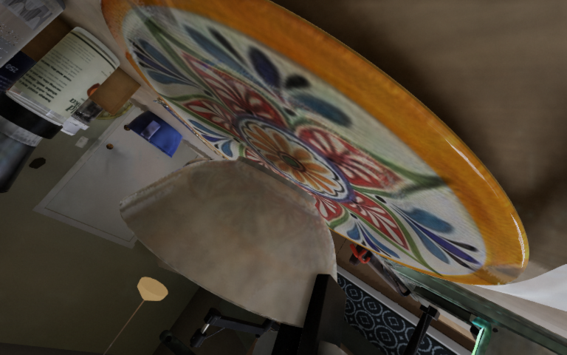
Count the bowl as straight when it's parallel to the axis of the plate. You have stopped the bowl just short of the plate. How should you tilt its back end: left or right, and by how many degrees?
Left, 5°
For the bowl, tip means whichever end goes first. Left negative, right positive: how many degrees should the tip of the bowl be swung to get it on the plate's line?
5°
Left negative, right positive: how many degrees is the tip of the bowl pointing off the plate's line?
-5°
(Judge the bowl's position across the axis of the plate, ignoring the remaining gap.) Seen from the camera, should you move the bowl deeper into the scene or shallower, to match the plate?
Deeper
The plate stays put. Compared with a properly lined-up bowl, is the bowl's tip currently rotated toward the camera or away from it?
The tip is rotated 4° toward the camera.
